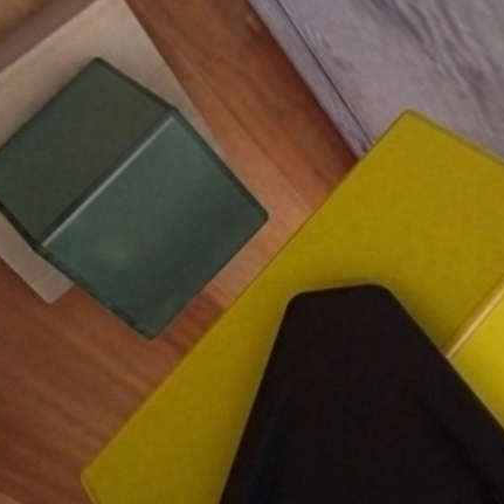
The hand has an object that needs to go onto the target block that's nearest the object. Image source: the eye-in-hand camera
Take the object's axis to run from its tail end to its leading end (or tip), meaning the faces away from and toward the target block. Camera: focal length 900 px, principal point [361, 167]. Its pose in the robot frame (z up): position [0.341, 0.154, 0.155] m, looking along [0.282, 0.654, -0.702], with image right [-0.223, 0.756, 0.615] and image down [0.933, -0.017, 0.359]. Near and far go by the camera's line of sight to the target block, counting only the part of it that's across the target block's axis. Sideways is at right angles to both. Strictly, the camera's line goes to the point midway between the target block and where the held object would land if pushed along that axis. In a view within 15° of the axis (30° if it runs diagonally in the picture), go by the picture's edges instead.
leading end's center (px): [307, 332]
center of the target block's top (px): [164, 232]
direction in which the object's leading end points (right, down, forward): [-0.58, -0.38, 0.72]
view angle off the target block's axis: 38°
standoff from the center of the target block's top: 32.1 mm
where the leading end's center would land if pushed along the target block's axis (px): [191, 233]

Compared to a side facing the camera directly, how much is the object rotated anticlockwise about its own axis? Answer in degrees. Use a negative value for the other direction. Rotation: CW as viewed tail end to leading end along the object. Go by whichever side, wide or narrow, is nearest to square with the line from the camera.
3

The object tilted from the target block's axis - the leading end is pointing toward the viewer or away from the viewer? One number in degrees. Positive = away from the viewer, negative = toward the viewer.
1

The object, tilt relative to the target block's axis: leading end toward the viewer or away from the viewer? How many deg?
1° away

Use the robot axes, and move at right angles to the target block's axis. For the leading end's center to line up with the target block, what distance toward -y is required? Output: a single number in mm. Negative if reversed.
4.8

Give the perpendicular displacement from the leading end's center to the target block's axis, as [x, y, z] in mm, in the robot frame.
[-0.5, -4.8, 0.0]

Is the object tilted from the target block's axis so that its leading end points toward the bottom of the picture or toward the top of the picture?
up

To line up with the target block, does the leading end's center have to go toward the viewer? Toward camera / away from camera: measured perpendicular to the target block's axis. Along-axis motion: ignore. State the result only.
yes

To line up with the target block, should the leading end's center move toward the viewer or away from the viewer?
toward

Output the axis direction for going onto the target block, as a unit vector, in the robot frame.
[0.00, 0.00, -1.00]

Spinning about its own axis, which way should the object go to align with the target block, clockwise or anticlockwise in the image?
It should go clockwise.

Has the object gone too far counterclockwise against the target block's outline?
Yes
